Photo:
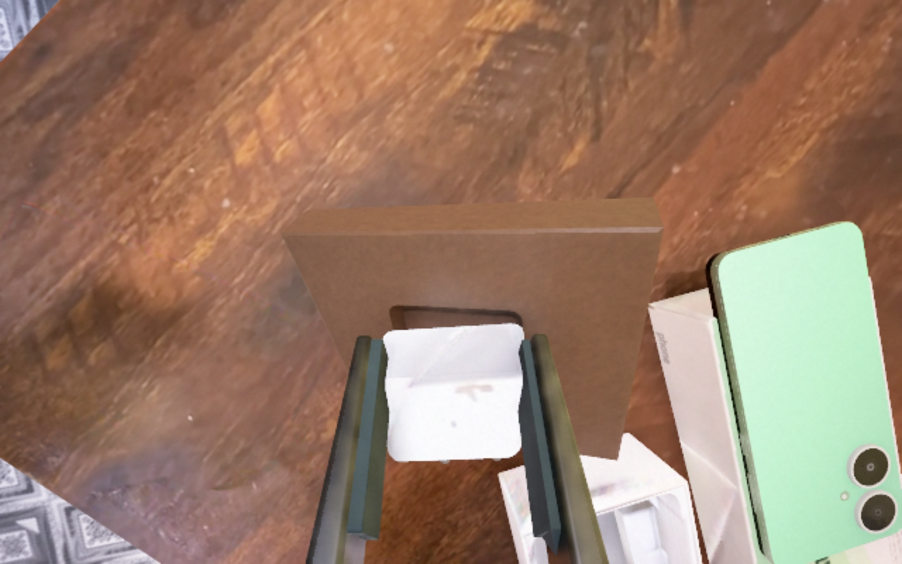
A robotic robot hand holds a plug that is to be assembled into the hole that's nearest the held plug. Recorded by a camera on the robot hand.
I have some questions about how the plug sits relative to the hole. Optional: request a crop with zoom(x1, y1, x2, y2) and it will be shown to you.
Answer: zoom(340, 230, 580, 470)
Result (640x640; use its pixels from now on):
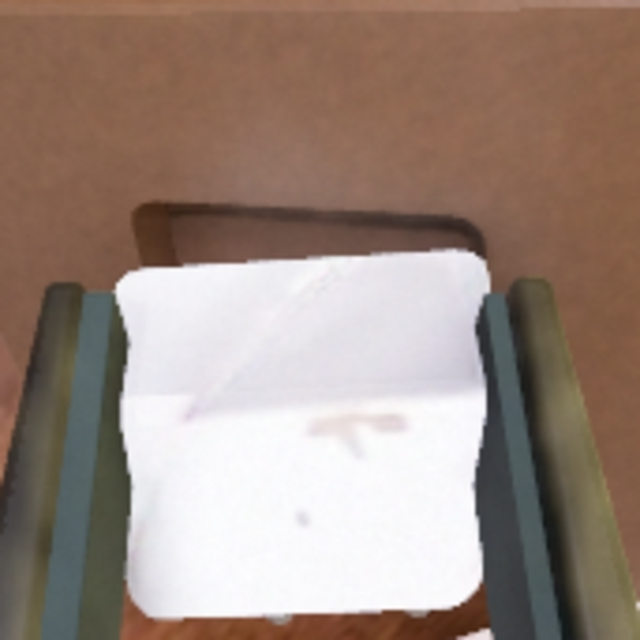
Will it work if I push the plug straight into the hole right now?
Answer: No. Tilt the plug's tail end 14 degrees to the left and 3 degrees away from the viewer, pivoting on its leading end. Twist it 4 degrees anticlockwise, as seen from its tail end. Shift the plug 2.7 mm away from the viewer. Then push it straight in.
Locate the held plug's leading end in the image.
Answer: (301, 369)
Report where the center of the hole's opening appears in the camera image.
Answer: (310, 334)
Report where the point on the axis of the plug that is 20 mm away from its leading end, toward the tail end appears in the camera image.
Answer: (300, 509)
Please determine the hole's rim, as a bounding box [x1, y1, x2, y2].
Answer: [107, 198, 496, 458]
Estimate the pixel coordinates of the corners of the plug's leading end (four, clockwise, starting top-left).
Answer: (96, 263), (478, 239), (473, 457), (159, 472)
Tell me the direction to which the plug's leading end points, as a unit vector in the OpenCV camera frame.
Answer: [0.01, -0.61, 0.79]
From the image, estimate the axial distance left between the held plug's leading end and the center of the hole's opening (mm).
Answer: 8.1 mm
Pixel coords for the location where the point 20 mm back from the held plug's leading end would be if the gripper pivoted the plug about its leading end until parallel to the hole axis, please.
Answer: (258, 505)
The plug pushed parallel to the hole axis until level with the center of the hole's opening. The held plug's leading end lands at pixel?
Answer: (315, 322)
